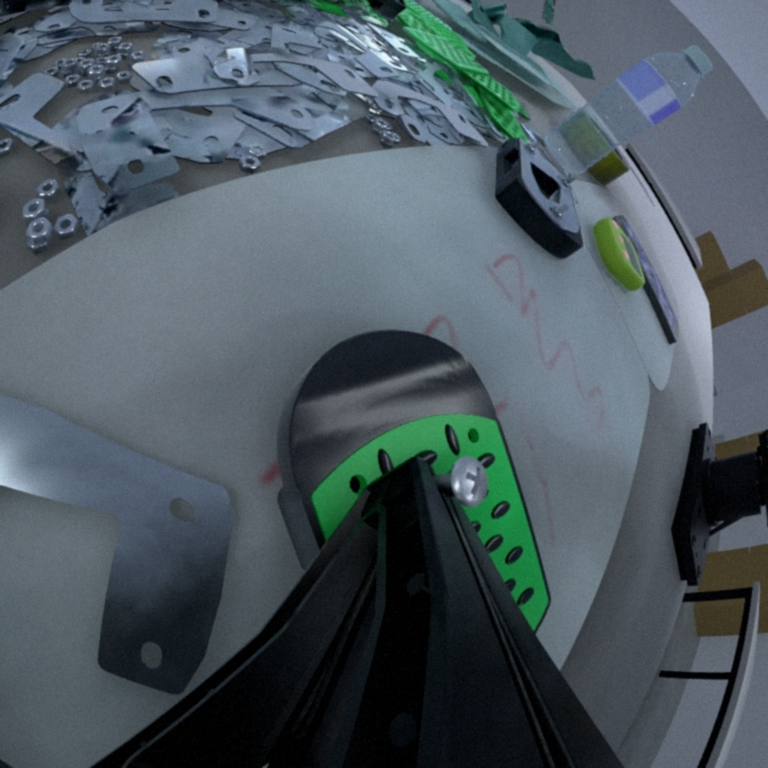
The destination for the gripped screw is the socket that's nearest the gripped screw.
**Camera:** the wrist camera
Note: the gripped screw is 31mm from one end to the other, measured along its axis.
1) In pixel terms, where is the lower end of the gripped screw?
[365, 495]
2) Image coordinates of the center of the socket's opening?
[358, 484]
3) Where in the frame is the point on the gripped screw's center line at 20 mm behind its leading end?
[428, 487]
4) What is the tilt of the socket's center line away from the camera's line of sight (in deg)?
28.1
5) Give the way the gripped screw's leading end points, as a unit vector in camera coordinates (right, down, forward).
[-0.57, 0.30, 0.76]
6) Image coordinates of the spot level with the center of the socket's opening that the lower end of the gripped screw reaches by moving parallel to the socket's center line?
[360, 495]
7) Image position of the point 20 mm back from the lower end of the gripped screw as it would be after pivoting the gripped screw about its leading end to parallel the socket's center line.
[423, 490]
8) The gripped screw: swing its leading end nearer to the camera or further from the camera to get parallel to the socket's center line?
further
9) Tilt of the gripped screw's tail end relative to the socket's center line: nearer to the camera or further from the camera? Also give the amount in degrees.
3.5° further
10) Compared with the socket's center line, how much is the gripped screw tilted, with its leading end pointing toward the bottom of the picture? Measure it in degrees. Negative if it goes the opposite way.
0.9
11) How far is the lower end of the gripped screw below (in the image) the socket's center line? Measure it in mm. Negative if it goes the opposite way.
2.6
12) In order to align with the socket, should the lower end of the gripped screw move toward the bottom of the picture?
no
